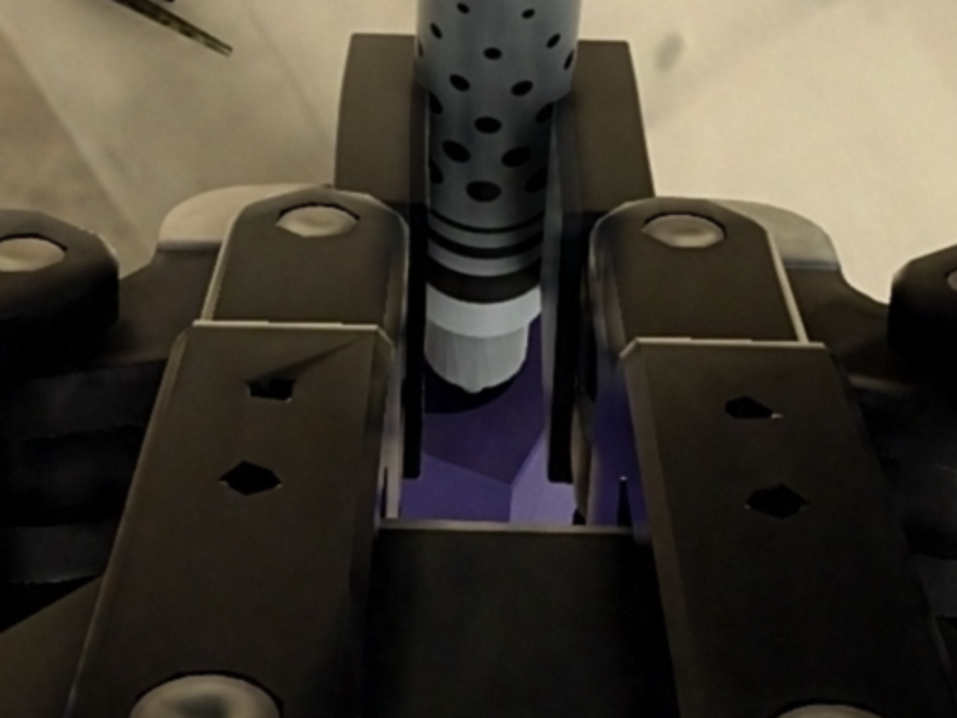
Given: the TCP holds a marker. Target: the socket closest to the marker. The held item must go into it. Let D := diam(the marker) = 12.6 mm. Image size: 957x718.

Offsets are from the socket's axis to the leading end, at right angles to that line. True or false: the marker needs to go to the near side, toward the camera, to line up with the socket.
False
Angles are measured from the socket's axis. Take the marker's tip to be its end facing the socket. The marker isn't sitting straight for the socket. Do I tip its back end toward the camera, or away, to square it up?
Away
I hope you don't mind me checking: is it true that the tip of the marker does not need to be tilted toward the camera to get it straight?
No
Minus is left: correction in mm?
-3.3 mm
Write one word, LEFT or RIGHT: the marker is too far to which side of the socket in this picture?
RIGHT
